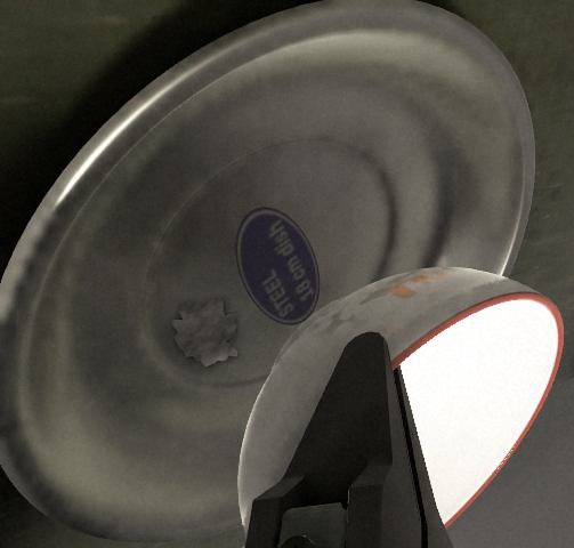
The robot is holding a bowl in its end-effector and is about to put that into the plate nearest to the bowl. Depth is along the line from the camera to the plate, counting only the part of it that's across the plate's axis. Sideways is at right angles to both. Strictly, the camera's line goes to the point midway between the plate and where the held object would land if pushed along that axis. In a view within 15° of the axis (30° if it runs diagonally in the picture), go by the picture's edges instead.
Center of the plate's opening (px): (327, 317)
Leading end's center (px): (333, 357)
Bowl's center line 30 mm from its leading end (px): (410, 434)
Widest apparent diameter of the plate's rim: 602 px
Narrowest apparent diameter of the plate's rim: 382 px
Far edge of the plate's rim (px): (413, 409)
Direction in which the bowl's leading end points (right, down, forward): [-0.62, -0.52, 0.59]
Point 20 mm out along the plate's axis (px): (373, 363)
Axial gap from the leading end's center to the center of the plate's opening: 10 mm
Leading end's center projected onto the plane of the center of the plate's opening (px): (313, 335)
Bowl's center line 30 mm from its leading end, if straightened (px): (408, 435)
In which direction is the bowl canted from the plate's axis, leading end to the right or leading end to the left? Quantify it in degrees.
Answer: Left, 1°
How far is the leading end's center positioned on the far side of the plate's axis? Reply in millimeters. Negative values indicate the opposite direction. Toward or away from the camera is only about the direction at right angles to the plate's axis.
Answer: 1
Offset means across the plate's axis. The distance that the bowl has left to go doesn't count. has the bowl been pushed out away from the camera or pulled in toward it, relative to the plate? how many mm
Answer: pushed out away from the camera, 1 mm
